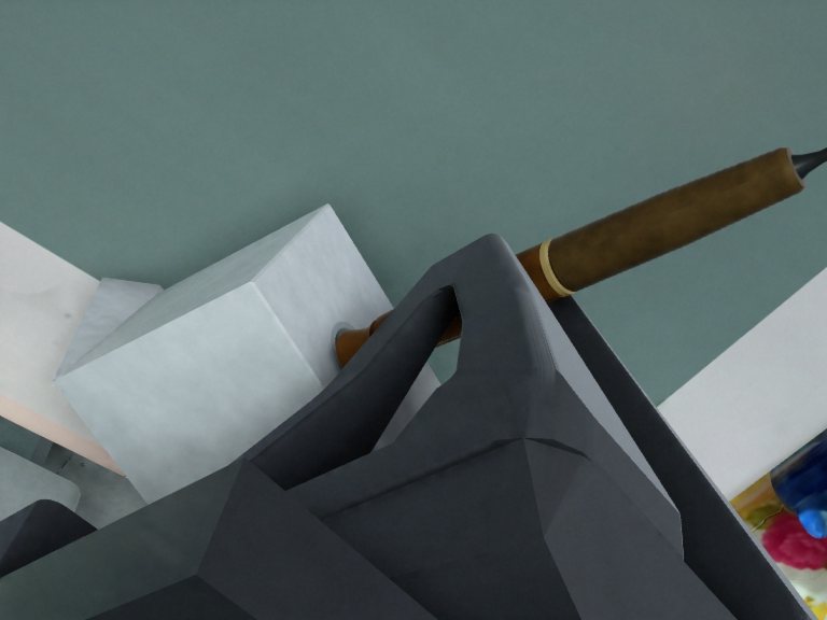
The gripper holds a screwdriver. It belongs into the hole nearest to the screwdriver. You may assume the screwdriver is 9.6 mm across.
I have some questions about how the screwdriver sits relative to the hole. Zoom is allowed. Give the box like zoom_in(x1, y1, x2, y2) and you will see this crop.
zoom_in(280, 310, 400, 430)
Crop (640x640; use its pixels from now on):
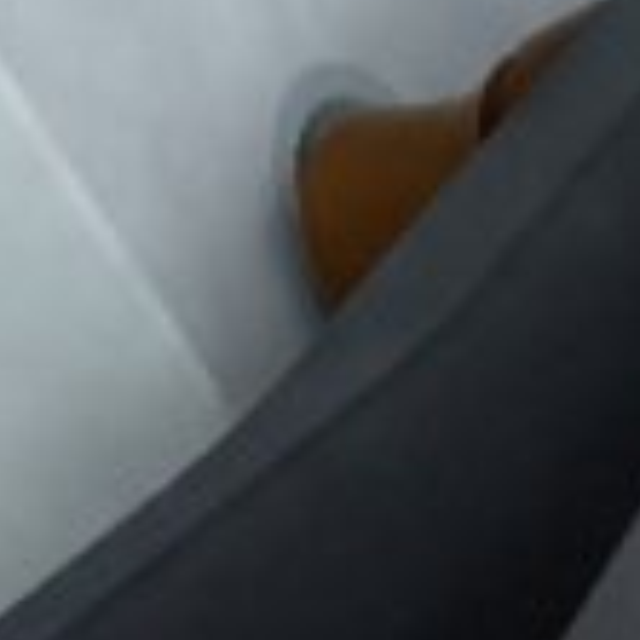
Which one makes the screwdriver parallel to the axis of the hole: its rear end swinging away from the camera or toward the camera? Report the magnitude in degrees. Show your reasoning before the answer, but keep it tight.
If it were straight, the screwdriver would be seen about 60° from end-on
It's seen about 48° from end-on
Its rear end leans 60 - 48 = 12° toward the camera, so its leading end points away from the camera
So: 12 degrees away
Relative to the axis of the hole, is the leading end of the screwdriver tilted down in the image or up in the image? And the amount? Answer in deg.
0 degrees
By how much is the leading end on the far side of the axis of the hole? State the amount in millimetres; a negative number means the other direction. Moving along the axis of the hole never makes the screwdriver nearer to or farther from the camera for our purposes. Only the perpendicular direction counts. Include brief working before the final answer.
Leading end at (388,237), hole at (386,232)
Gap along the axis ≈ 4.7 mm
Pushed straight in, it lands at (285,282)
Its miss has a component of 112.6 px toward the camera
Scale that way ≈ 13.75 px/mm
Offset = 112.6 / 13.75 = 8.2 mm
So: -8.2
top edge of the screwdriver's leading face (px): (336,115)
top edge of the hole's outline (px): (328,96)
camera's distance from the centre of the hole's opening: 17.4 cm
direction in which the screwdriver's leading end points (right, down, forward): [-0.73, 0.32, 0.60]
